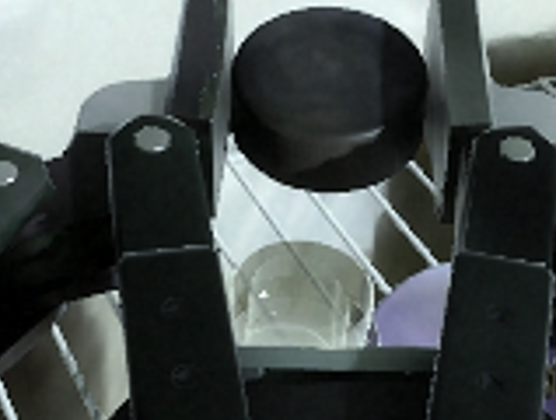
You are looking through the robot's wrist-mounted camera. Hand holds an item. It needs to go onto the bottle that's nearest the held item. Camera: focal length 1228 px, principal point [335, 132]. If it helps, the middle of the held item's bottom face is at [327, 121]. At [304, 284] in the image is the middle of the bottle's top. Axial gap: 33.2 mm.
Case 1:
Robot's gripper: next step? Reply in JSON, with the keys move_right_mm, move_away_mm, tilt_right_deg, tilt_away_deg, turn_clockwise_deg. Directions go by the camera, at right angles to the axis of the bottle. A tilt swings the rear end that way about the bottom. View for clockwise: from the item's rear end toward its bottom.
{"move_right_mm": 0.0, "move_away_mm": -2.0, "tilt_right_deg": 4, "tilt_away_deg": 10, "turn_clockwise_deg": 0}
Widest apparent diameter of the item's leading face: 193 px
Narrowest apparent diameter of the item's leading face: 138 px
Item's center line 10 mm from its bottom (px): [329, 74]
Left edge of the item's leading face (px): [231, 111]
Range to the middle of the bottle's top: 21.1 cm
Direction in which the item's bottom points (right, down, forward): [-0.04, 0.69, 0.72]
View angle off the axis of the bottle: 46.6°
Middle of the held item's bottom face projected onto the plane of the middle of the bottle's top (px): [305, 276]
